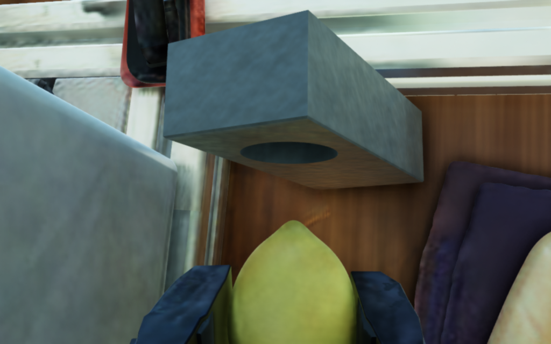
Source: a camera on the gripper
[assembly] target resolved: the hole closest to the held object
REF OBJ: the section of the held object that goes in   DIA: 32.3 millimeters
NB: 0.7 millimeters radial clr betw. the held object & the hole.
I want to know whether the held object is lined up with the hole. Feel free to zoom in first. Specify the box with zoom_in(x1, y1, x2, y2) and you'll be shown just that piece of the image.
zoom_in(180, 74, 450, 344)
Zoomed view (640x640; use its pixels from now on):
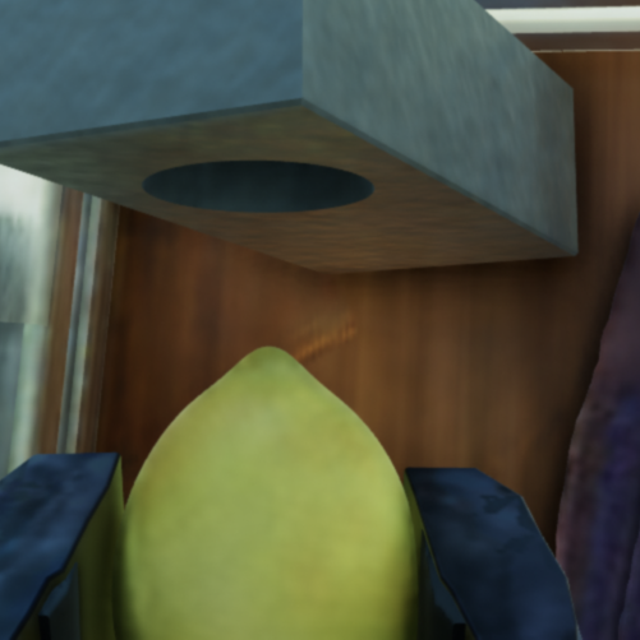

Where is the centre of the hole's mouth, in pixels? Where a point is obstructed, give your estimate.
(259, 188)

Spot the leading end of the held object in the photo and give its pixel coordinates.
(269, 347)

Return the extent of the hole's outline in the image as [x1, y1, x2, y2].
[142, 160, 374, 212]

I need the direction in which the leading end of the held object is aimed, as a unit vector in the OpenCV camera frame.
[0.02, -0.92, 0.39]

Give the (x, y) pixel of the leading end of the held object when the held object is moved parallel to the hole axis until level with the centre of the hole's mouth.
(271, 188)

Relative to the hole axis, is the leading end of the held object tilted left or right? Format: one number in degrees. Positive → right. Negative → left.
0

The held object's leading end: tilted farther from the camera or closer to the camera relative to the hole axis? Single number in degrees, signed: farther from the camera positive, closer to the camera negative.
12

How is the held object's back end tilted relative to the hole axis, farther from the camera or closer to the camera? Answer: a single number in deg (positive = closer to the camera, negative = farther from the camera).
12
